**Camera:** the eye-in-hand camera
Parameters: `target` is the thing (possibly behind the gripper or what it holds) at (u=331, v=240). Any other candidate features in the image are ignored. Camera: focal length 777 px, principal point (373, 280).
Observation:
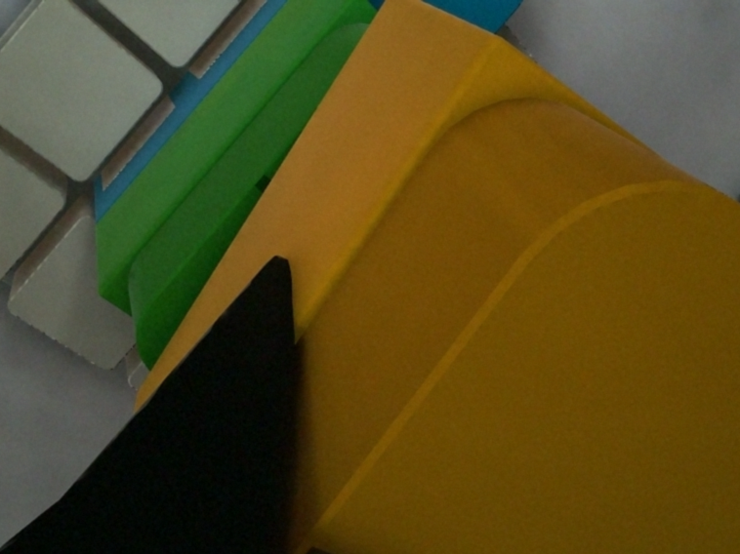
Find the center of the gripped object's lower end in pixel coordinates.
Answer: (351, 263)
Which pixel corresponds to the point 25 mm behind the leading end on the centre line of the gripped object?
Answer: (386, 362)
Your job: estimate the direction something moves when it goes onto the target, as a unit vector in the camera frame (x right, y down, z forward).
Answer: [-0.33, -0.34, 0.88]
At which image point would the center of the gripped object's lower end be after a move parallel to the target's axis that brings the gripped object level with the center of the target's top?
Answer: (335, 245)
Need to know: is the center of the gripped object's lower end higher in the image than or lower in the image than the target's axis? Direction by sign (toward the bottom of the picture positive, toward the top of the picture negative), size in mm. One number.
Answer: 0.9
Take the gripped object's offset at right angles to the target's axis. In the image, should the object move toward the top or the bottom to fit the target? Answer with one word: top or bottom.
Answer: top
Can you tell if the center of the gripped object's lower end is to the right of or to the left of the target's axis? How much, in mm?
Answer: 0.6 mm right
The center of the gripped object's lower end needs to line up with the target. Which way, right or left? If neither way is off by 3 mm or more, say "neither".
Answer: neither
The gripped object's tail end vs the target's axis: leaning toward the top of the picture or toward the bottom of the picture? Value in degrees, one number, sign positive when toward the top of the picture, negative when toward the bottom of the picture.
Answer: -4
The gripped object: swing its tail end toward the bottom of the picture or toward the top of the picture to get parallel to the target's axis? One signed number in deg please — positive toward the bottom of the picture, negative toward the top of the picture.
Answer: -4
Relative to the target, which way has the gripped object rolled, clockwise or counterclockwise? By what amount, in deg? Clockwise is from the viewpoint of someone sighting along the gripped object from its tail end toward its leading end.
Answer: 11° counterclockwise
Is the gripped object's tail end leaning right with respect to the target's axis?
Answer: No
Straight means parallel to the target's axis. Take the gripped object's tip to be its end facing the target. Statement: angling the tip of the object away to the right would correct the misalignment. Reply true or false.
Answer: false
